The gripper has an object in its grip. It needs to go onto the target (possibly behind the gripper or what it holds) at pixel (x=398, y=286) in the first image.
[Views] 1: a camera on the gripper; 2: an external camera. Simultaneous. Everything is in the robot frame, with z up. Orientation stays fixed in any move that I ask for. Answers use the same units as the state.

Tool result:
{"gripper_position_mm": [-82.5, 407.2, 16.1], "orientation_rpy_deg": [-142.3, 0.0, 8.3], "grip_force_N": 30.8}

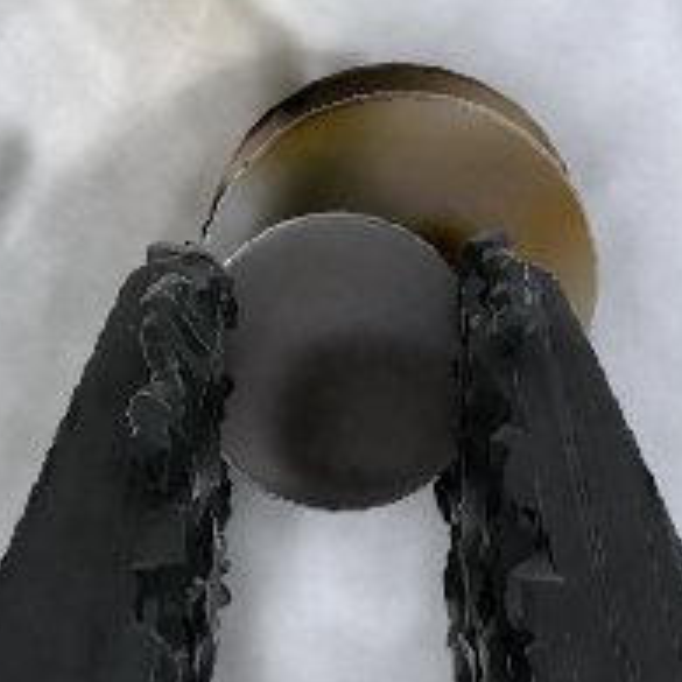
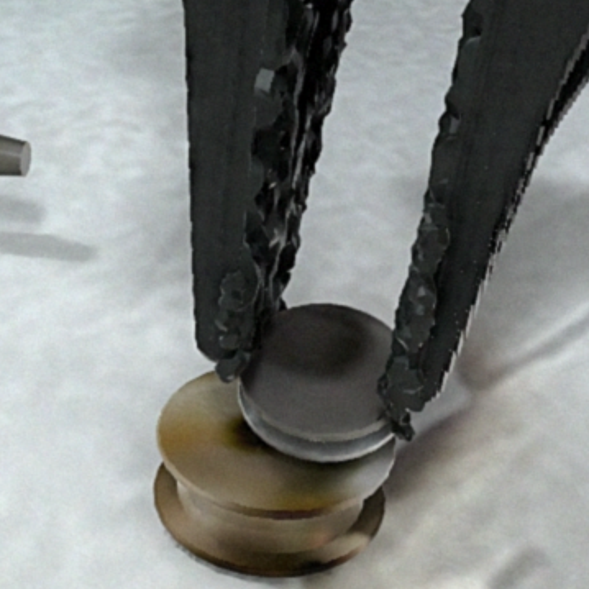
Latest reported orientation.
[-142.3, 0.0, 8.3]
